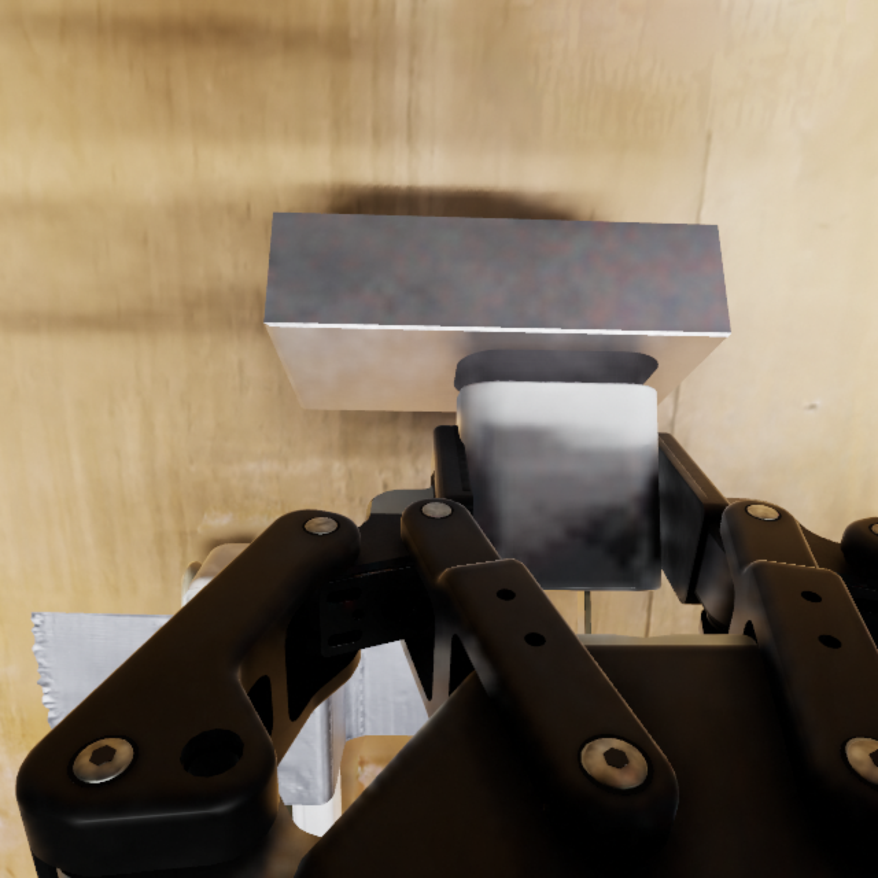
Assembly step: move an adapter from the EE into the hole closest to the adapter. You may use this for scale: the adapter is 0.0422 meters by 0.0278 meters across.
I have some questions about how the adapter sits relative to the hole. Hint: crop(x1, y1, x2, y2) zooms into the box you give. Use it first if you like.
crop(330, 260, 720, 650)
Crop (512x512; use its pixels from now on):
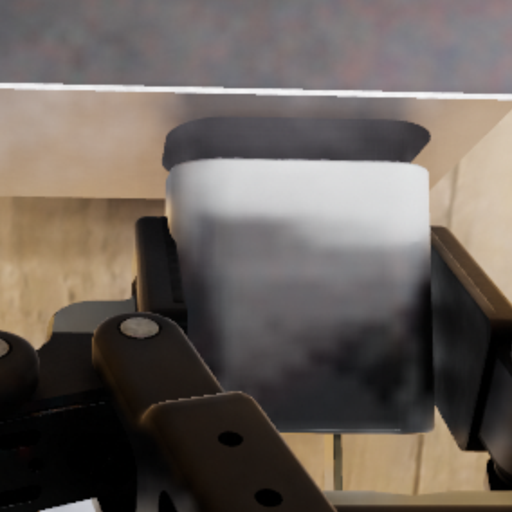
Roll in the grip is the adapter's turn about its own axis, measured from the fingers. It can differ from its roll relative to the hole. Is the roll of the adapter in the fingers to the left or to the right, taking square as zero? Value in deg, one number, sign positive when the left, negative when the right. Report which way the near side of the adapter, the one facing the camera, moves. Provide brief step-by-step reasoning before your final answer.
Across its leading end, its midline runs from [167, 173] to [414, 178]
Square in the fingers, that would run from [167, 173] to [414, 177]
So it's rolled about 0°
Answer: 0
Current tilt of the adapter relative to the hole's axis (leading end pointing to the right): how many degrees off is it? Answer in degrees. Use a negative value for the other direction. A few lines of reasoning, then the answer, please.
Leading end at [292, 175]
30 mm back along its center line: [293, 354]
If it were straight, that would be at [299, 351]
The difference has a component of 6.3 px to the left
At about 6.22 px/mm, that's 6.3 / 6.22 = 1.0 mm
Its rear end leans asin(1.0 / 30) = 2° that way, so its leading end points to the right
Answer: 2
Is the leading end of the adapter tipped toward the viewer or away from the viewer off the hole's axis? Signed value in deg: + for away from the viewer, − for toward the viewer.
-9
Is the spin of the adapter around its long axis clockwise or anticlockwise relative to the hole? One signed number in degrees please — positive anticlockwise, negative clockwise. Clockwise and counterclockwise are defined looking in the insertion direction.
-1
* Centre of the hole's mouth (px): [291, 152]
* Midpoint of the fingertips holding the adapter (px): [282, 269]
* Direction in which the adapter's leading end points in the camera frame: [0.01, -0.99, 0.12]
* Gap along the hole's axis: 4.3 mm
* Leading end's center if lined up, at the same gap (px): [292, 176]
